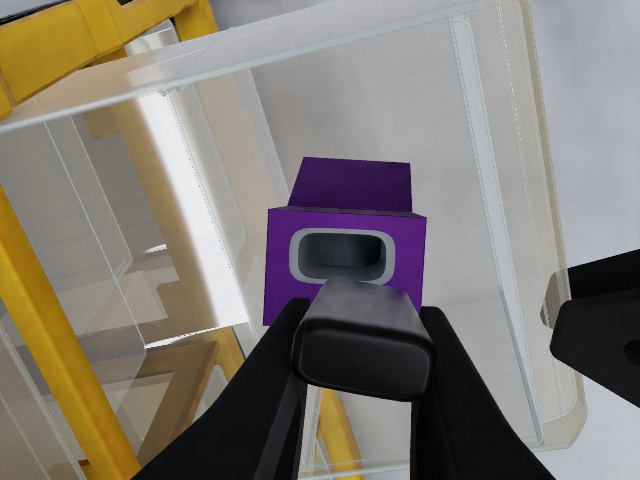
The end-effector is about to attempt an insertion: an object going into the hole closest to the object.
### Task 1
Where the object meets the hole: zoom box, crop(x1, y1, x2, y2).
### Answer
crop(240, 220, 500, 480)
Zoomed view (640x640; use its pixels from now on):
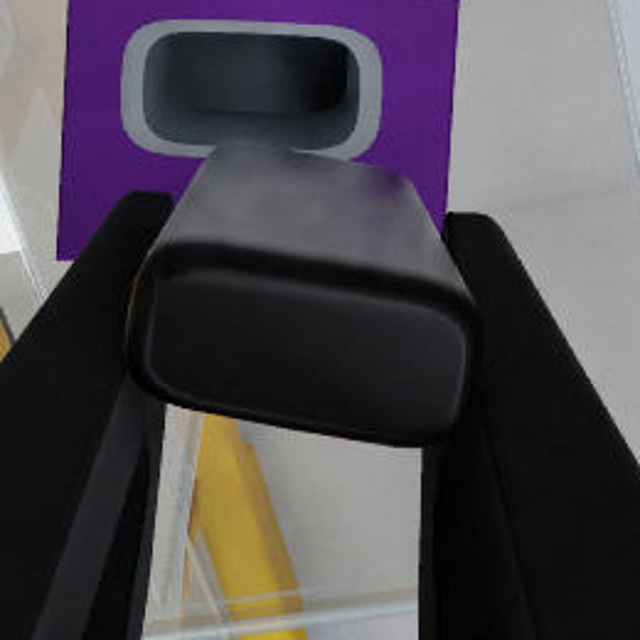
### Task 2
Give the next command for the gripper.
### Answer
Turn the object 7 deg anticlockwise, as seen from its rear end. Move the object 4.9 mm to the left and 8.3 mm toward the top of the picture. Then slide it straight in.
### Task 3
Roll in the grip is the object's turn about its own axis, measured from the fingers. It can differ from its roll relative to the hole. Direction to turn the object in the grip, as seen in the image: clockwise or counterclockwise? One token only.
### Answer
counterclockwise
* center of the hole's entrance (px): (250, 90)
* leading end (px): (305, 205)
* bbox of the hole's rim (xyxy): [142, 31, 359, 149]
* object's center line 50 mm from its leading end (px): (304, 318)
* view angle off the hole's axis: 5 deg
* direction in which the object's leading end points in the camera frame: [0.06, -0.04, 1.00]
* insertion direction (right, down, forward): [0.05, -0.06, 1.00]
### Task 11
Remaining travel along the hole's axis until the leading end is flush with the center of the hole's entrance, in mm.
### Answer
Unclear when looking along the axis: roughly 0 to 17 mm. A side view would settle it.
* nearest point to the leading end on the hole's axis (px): (246, 106)
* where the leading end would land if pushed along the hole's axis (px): (304, 181)
